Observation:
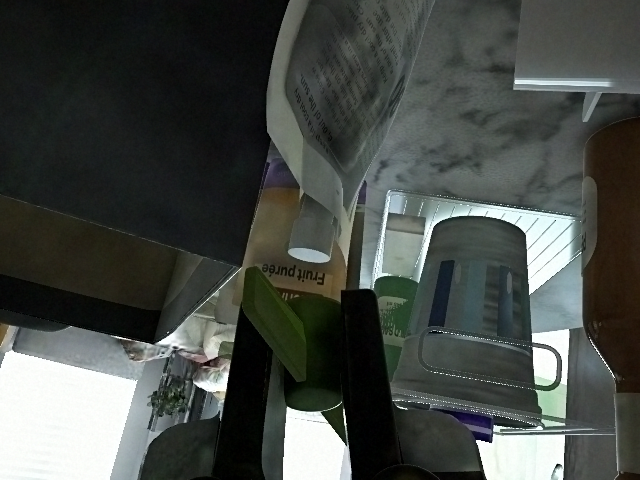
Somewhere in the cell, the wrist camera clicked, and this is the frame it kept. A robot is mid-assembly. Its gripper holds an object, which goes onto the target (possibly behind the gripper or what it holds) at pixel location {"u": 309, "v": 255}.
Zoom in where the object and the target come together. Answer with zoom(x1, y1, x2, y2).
zoom(180, 210, 430, 460)
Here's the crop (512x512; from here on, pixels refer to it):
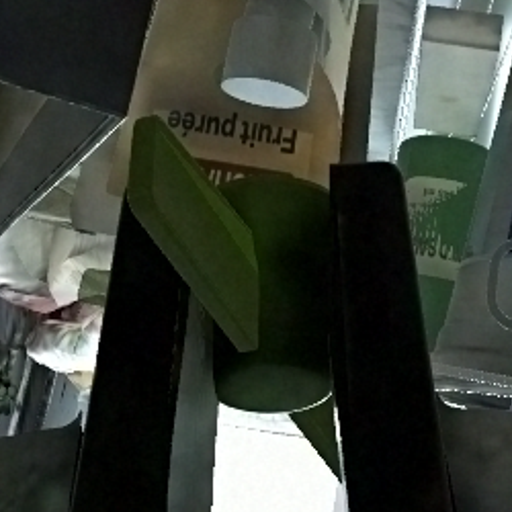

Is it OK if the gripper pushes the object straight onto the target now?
No. Swing the object's rear end 9° left and 22° to the far side, pivoting on its leading end. Shift the object 3 mm left and 1 mm to the far side. Then guide it straight on.
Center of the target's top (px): (264, 93)
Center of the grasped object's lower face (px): (267, 209)
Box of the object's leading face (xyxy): [187, 163, 347, 250]
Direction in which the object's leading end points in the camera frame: [-0.02, -0.76, 0.65]
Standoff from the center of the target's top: 13 mm
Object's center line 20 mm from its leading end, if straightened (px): (231, 400)
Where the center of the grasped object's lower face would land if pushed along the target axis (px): (289, 96)
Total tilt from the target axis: 24°
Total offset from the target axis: 3 mm
